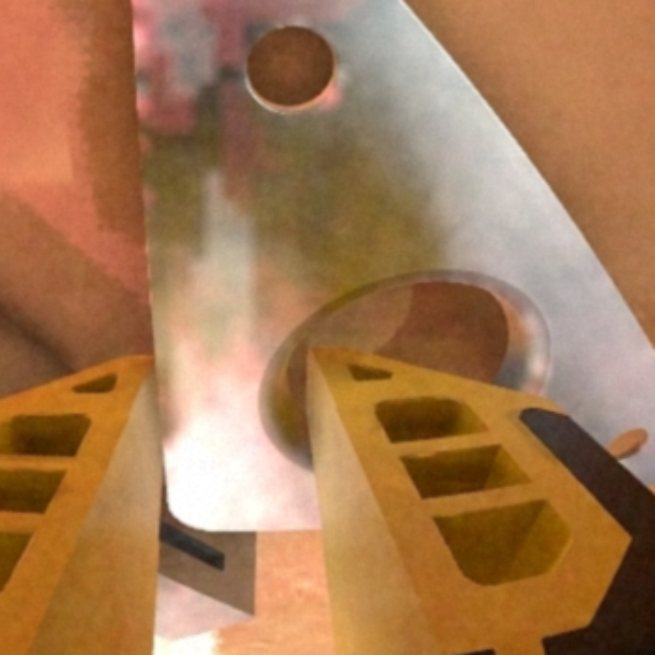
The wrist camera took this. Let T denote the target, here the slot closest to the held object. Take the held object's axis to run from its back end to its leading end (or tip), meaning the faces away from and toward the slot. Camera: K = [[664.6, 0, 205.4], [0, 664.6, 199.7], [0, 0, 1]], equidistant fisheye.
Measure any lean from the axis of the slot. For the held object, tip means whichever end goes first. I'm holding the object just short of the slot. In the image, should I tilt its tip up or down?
Up
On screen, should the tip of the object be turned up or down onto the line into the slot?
up
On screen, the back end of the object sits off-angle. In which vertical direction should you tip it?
Down
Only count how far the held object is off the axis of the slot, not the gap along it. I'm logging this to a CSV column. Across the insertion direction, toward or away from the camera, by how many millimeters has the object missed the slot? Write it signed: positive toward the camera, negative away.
5.6
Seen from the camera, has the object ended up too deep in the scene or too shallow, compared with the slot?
Too shallow
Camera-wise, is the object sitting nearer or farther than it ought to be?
nearer
